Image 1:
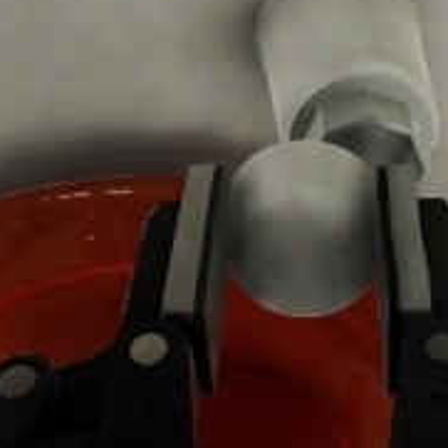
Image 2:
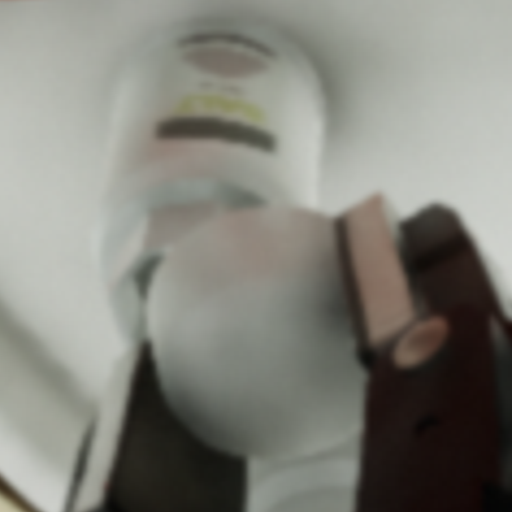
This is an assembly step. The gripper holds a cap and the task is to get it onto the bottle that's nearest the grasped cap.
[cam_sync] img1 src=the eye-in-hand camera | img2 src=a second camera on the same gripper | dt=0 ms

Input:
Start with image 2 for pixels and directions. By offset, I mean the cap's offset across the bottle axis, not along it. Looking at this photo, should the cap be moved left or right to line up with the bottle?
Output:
It should be moved left.

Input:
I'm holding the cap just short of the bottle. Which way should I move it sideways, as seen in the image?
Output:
Left.

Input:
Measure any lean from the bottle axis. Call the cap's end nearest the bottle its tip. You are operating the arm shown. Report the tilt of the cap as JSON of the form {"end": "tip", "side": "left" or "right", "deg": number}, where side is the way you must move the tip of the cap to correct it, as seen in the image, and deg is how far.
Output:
{"end": "tip", "side": "right", "deg": 6}

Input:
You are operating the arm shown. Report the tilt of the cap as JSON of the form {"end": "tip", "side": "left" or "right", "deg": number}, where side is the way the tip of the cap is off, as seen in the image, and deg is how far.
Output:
{"end": "tip", "side": "left", "deg": 6}

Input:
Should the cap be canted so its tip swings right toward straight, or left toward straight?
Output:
Right

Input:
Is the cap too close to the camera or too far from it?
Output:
Too close

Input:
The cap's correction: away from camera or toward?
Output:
Away from the camera.

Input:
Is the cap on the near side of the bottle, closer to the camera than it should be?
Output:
Yes
